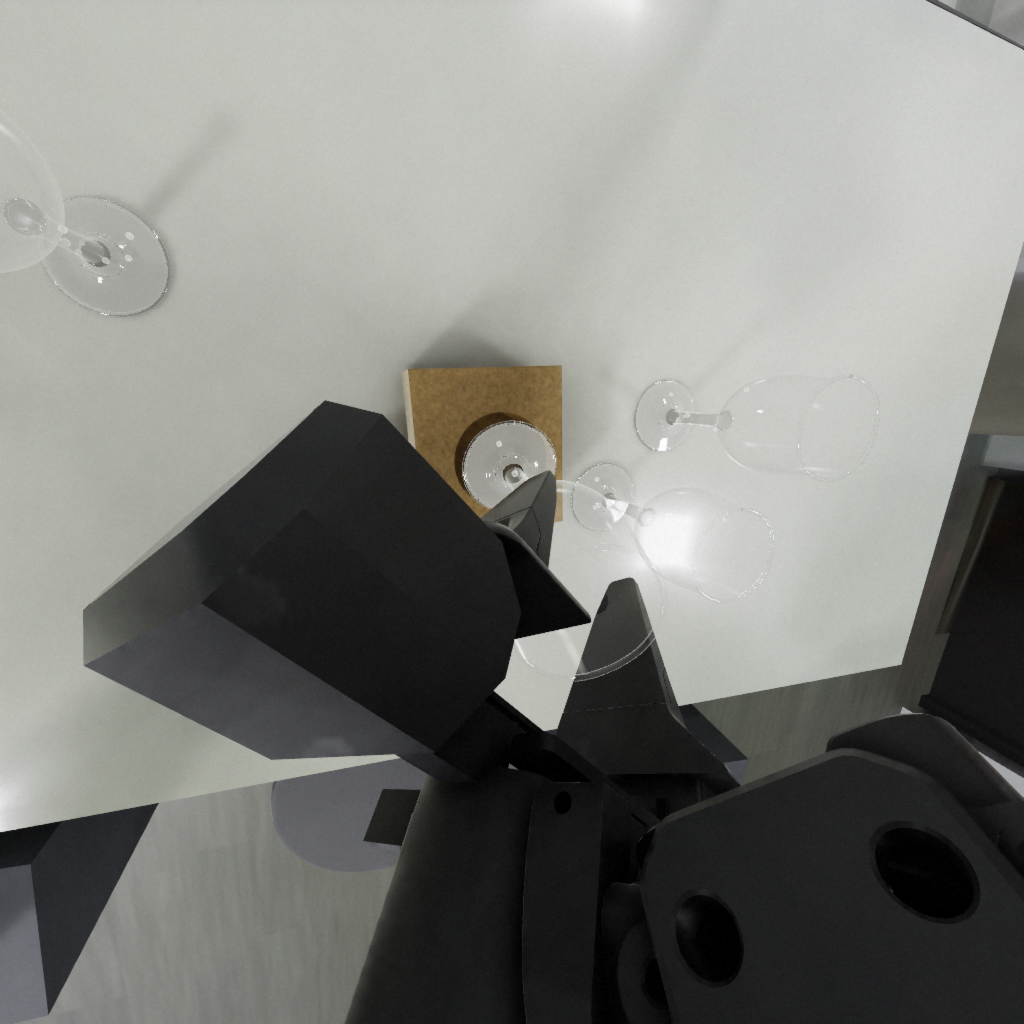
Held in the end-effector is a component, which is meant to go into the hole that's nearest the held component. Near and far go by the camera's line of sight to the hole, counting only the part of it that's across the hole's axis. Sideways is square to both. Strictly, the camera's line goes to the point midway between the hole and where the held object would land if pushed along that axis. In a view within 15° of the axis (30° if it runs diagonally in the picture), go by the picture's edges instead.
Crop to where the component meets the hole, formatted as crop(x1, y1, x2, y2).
crop(420, 350, 750, 680)
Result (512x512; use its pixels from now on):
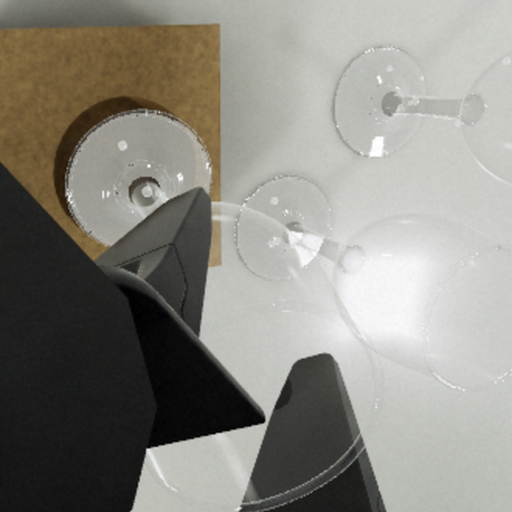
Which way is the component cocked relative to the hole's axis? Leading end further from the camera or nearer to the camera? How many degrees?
1° further
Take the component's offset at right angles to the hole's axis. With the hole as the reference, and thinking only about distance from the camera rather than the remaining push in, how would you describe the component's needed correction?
Closer to the camera
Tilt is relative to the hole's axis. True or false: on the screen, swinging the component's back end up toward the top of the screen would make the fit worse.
False
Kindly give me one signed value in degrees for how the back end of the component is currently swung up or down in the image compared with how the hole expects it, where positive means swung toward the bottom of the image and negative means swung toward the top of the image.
+12°
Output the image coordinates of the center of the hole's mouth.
[126, 172]
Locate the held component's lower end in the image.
[139, 182]
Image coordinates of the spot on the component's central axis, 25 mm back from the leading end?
[151, 206]
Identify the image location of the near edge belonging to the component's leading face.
[74, 147]
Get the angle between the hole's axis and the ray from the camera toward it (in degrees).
18
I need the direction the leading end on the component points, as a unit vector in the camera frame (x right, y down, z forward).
[-0.17, -0.42, 0.89]
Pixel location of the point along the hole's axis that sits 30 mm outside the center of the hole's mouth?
[150, 184]
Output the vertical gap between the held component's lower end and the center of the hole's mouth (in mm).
9.0
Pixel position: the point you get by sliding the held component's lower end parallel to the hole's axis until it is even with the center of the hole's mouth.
[132, 178]
